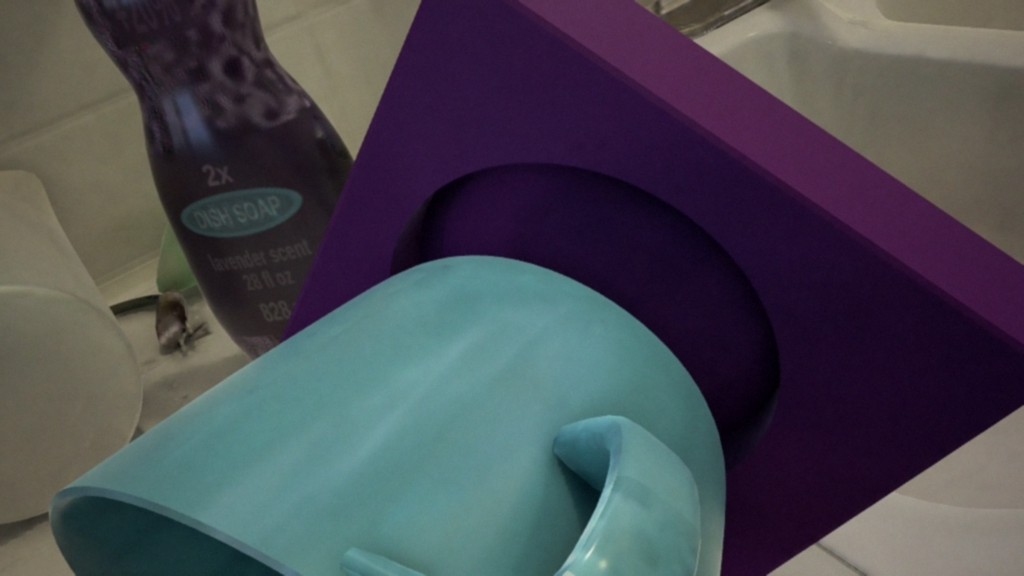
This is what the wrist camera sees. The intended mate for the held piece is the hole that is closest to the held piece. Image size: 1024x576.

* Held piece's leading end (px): [550, 394]
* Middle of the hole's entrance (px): [571, 347]
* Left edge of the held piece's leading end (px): [399, 299]
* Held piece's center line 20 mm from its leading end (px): [494, 479]
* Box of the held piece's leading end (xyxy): [397, 250, 723, 516]
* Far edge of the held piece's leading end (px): [508, 471]
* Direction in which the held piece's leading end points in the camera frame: [0.48, -0.63, 0.61]
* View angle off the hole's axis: 44 degrees
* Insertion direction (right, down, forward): [0.39, -0.56, 0.73]
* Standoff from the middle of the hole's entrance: 16.6 mm
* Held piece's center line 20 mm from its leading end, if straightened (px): [505, 474]
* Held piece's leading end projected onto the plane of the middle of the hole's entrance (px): [581, 338]
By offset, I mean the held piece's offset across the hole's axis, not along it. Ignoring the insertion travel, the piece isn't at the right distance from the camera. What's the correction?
Move it farther from the camera.
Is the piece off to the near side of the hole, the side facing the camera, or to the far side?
near
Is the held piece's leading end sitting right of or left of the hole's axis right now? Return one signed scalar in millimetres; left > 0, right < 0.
-0.8
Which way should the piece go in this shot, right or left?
It should go left.
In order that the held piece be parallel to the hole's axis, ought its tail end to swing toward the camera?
Yes
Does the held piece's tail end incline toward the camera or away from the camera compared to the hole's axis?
Away
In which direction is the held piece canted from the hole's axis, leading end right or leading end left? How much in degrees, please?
3 degrees right
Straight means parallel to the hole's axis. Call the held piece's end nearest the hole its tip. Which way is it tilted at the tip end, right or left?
right
